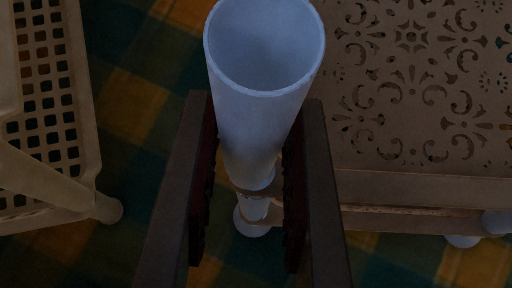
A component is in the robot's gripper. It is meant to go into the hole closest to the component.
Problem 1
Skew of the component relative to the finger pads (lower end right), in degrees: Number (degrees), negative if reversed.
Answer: 0
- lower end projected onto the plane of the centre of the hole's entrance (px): [247, 170]
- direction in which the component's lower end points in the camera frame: [-0.04, 0.21, 0.98]

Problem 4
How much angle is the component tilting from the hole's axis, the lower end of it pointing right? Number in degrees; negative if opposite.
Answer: -1

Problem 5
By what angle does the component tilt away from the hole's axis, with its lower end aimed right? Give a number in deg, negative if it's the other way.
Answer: -1

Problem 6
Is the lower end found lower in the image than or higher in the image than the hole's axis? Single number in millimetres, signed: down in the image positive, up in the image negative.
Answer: 0.5
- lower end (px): [247, 169]

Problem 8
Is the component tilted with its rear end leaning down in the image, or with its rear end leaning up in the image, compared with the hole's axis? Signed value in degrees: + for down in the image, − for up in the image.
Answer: 1

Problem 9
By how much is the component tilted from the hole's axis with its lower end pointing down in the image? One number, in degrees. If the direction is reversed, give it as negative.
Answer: -1

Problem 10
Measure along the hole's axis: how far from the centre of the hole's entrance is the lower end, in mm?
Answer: Unclear when looking along the axis: probably 0 to 9 mm. A side view would help.
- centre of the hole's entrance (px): [254, 169]
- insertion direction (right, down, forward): [-0.02, 0.23, 0.97]

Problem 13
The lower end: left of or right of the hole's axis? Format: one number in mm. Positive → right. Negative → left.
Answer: -2.6

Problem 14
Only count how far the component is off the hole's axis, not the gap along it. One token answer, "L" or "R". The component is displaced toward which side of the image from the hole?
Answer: L
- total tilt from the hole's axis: 2 degrees
